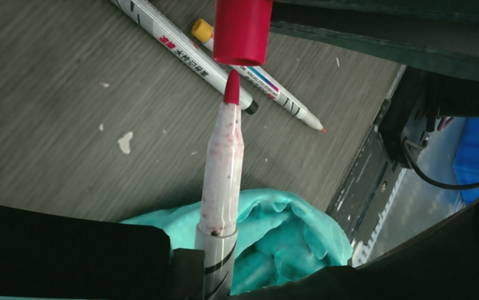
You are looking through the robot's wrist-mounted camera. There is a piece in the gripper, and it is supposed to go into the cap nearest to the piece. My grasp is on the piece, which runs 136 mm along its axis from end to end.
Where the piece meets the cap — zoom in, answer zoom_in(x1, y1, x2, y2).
zoom_in(130, 20, 310, 200)
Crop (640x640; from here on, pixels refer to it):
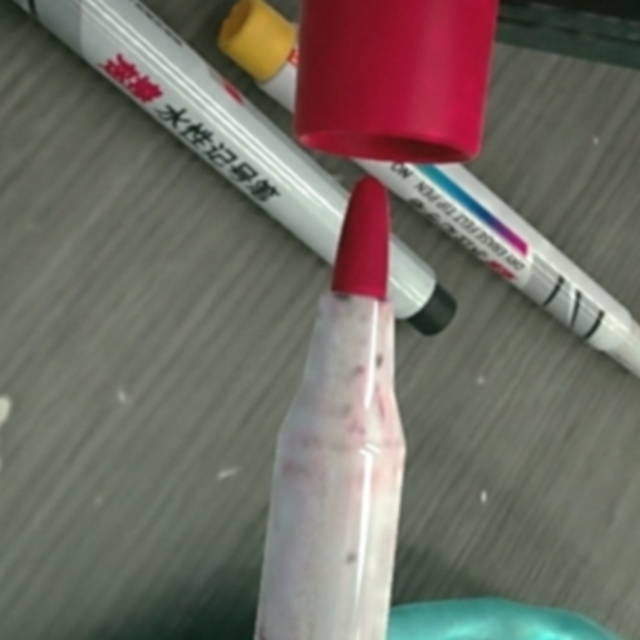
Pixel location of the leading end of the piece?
(371, 176)
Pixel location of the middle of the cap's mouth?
(385, 149)
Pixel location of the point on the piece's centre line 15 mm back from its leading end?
(344, 423)
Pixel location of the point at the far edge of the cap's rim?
(384, 160)
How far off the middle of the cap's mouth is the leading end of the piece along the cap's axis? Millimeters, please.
1 mm
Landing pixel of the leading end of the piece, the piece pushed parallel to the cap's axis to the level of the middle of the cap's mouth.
(373, 153)
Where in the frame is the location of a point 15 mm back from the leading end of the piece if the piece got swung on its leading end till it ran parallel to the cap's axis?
(349, 424)
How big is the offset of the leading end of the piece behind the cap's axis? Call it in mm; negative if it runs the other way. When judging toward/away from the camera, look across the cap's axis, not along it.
2
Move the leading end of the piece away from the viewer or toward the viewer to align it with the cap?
Toward
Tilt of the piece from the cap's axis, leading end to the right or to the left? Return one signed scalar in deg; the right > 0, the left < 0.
1
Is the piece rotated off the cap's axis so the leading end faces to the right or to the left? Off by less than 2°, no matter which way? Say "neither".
neither
